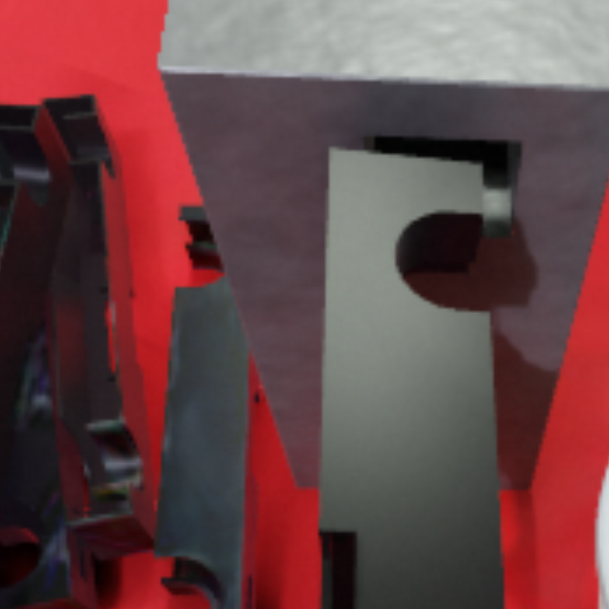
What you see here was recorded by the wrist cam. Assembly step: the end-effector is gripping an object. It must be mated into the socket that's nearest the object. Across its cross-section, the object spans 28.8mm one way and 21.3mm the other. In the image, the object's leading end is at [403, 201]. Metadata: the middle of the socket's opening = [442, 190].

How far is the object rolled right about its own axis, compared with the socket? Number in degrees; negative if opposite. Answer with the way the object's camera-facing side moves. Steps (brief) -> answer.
Across its leading end, its midline runs from [331, 194] to [473, 208]
Matched to the socket, that would run from [331, 200] to [474, 202]
So it's rolled about 5° right
=> 5

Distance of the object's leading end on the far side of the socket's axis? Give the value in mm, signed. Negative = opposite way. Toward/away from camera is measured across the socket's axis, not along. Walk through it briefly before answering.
Leading end at [403, 201], socket at [442, 190]
Gap along the axis ≈ 11.4 mm
Pushed straight in, it lands at [404, 159]
Its miss has a component of 28.8 px closer to the camera
Scale that way ≈ 4.03 px/mm
Offset = 28.8 / 4.03 = 7.1 mm
=> -7.1

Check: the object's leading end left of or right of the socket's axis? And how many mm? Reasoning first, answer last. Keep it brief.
Leading end at [403, 201], socket at [442, 190]
Gap along the axis ≈ 11.4 mm
Pushed straight in, it lands at [404, 159]
Its miss has a component of 38.4 px left
Scale that way ≈ 4.74 px/mm
Offset = 38.4 / 4.74 = 8.1 mm
=> Left, 8.1 mm

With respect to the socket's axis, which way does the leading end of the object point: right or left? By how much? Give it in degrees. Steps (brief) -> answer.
Leading end at [403, 201]
50 mm back along its center line: [405, 415]
If it were straight, that would be at [399, 413]
The difference has a component of 6.3 px right
At about 5.55 px/mm, that's 6.3 / 5.55 = 1.1 mm
Its back end leans asin(1.1 / 50) = 1° that way, so its leading end points left
=> Left, 1°

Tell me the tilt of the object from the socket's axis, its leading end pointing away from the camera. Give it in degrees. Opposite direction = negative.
-1
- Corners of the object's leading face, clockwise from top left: [329, 148], [481, 163], [466, 247], [332, 235]
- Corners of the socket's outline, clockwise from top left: [362, 135], [523, 141], [511, 237], [370, 232]
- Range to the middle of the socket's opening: 19.3 cm
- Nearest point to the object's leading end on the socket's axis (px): [442, 230]
